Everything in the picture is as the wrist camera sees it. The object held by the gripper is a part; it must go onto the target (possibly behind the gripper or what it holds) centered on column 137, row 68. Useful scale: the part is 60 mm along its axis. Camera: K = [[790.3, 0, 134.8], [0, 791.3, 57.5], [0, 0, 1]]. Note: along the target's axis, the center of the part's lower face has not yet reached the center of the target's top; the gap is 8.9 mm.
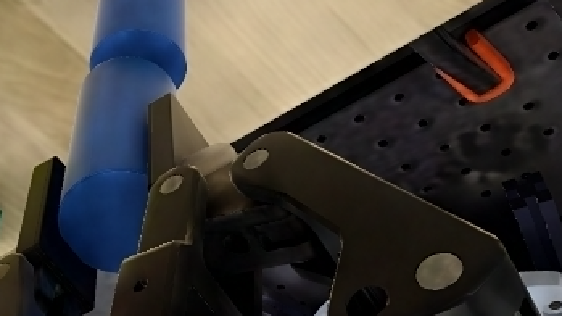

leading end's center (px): (128, 100)
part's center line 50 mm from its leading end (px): (122, 199)
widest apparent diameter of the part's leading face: 99 px
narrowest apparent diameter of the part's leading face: 87 px
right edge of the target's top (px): (187, 72)
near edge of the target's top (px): (140, 29)
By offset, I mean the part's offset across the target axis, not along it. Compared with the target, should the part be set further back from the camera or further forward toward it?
Further forward
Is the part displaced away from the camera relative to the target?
Yes
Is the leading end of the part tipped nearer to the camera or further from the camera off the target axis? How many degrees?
further, 13.6 degrees
